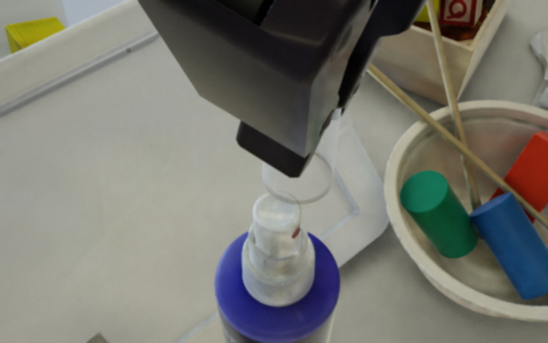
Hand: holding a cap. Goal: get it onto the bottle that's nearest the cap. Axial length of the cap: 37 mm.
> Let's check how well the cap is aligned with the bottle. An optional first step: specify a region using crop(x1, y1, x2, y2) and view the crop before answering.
crop(230, 130, 370, 270)
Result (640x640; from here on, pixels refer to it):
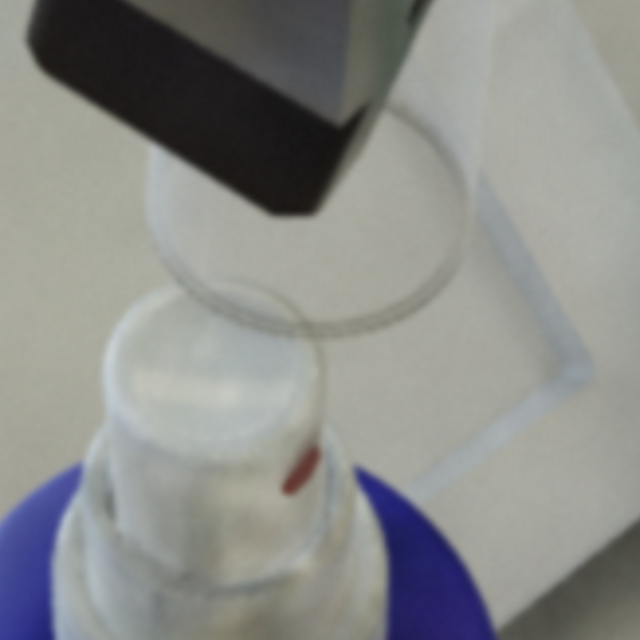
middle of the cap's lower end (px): (309, 206)
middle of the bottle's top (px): (215, 363)
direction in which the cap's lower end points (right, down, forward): [-0.02, 0.62, 0.79]
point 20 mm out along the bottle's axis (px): (216, 204)
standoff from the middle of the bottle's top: 9.3 mm
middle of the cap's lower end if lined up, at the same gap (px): (215, 293)
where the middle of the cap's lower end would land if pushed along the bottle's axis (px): (305, 278)
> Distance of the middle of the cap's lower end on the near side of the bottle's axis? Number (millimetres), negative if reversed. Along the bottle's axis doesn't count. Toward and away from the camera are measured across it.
-7.6
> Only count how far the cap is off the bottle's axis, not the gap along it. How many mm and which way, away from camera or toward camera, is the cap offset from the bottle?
7.6 mm away from the camera.
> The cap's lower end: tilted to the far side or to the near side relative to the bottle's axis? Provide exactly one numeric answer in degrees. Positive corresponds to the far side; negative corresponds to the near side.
-3
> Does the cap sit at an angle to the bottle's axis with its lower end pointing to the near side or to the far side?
near side
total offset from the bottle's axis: 9.9 mm
